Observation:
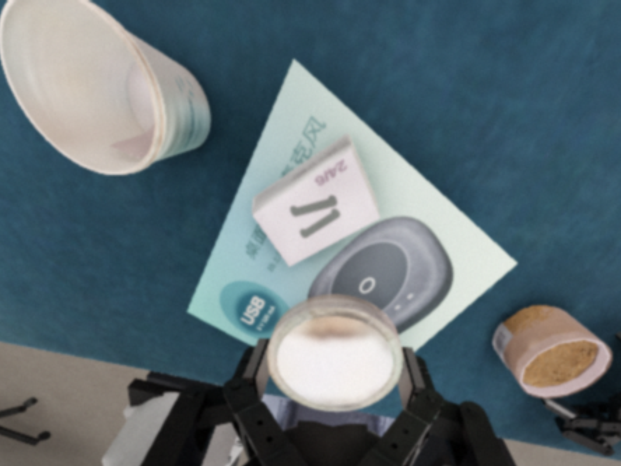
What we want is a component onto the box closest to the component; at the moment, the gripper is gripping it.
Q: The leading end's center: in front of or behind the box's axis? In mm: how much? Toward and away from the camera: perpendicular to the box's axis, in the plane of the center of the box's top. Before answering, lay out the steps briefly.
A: Leading end at x=335, y=351, box at x=338, y=290
Gap along the axis ≈ 30.4 mm
Pushed straight on, it lands at x=337, y=325
Its miss has a component of 35.5 px away from the viewer
Scale that way ≈ 1.21 px/mm
Offset = 35.5 / 1.21 = 29.3 mm
So: Behind, 29.3 mm
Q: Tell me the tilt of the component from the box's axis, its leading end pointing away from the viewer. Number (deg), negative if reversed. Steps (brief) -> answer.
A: Leading end at x=335, y=351
10 mm back along its center line: x=334, y=361
If it were straight, that would be at x=334, y=362
The difference has a component of 0.3 px toward the viewer
At about 1.2 px/mm, that's 0.3 / 1.2 = 0.2 mm
Its rear end leans asin(0.2 / 10) = 1° that way, so its leading end points away from the viewer
So: +1
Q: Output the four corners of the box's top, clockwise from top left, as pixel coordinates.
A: x=293, y=56, x=519, y=263, x=359, y=401, x=185, y=312
